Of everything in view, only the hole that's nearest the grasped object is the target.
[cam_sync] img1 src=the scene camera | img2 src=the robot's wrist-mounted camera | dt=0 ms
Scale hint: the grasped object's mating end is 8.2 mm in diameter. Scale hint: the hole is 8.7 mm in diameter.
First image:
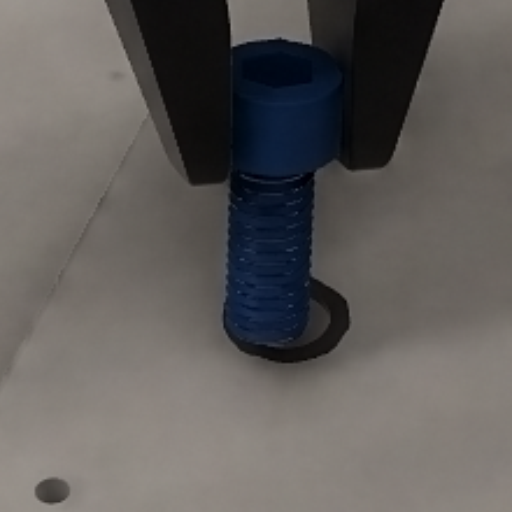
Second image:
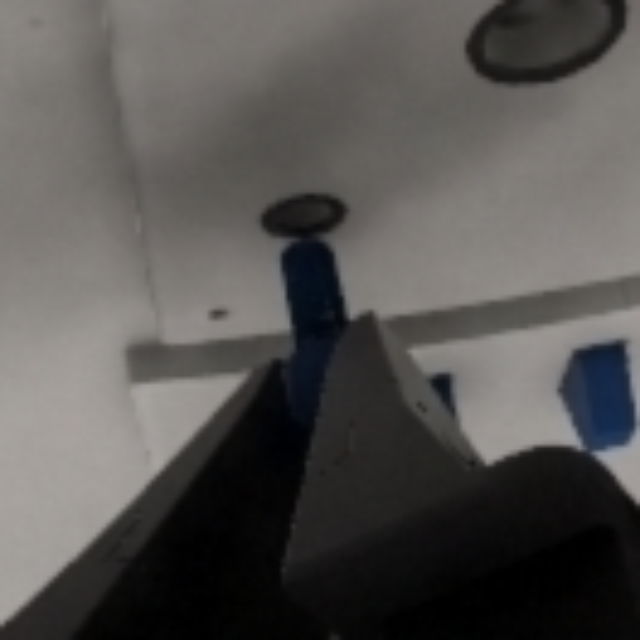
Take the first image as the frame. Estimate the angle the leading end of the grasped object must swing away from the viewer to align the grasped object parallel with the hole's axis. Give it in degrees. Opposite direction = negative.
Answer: +11

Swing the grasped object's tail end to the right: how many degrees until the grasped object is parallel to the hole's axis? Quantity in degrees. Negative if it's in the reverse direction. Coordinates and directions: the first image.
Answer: -4

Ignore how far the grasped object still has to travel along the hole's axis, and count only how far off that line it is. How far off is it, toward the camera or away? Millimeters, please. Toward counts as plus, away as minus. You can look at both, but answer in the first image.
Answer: +5.0 mm

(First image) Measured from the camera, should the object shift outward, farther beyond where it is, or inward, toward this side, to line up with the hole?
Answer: Outward
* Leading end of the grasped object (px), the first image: x=266, y=325
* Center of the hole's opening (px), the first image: x=286, y=317
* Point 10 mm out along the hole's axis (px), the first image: x=284, y=243
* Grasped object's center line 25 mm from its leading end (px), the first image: x=276, y=102
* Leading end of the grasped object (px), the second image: x=306, y=255
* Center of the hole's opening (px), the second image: x=304, y=216
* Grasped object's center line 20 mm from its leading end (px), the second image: x=328, y=360
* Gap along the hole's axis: 3.7 mm
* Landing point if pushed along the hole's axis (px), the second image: x=302, y=234
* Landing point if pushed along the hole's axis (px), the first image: x=267, y=352

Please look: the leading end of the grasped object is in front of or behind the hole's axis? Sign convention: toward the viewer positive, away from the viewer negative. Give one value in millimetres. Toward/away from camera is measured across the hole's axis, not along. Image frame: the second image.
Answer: -5.3

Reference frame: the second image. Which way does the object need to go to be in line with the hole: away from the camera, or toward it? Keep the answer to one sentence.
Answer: It needs to go toward the camera.
